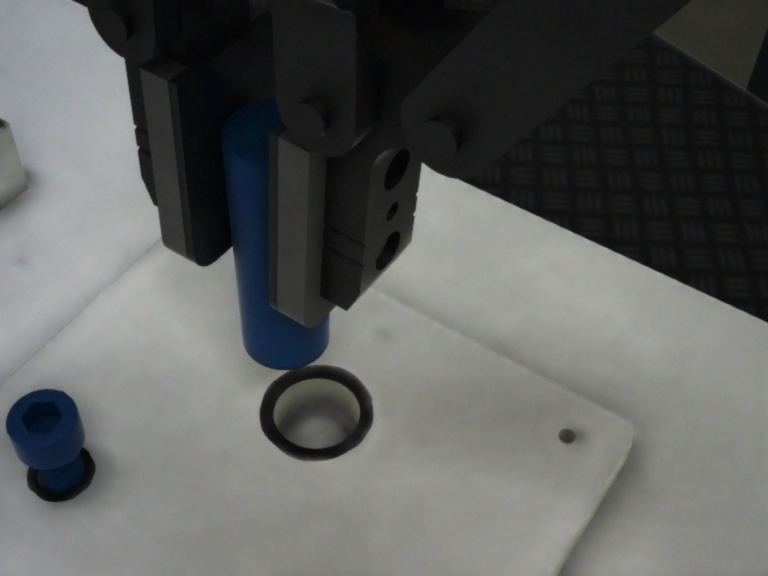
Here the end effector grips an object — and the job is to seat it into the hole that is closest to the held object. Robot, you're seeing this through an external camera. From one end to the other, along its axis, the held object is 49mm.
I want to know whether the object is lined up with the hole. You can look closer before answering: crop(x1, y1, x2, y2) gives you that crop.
crop(140, 260, 410, 530)
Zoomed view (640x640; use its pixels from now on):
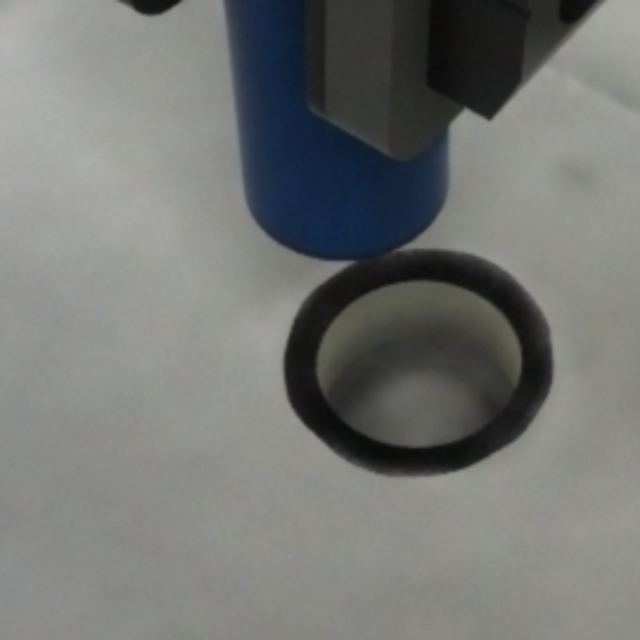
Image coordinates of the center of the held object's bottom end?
(346, 182)
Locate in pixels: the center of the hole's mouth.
(419, 359)
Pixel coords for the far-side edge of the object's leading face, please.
(343, 103)
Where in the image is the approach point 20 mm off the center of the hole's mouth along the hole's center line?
(413, 214)
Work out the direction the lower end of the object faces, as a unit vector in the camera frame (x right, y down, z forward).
[-0.03, 0.65, 0.76]
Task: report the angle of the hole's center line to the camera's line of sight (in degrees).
34°
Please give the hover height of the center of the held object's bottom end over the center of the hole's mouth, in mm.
24.9 mm
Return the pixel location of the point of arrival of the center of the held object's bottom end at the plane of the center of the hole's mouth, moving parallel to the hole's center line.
(359, 365)
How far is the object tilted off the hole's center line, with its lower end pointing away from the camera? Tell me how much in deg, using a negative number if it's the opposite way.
0
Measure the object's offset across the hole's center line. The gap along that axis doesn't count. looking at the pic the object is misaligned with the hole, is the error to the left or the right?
to the left
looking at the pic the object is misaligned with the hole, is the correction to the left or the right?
to the right
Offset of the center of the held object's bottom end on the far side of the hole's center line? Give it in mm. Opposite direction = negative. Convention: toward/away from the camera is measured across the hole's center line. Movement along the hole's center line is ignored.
-0.3
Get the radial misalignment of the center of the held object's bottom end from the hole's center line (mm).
5.0 mm
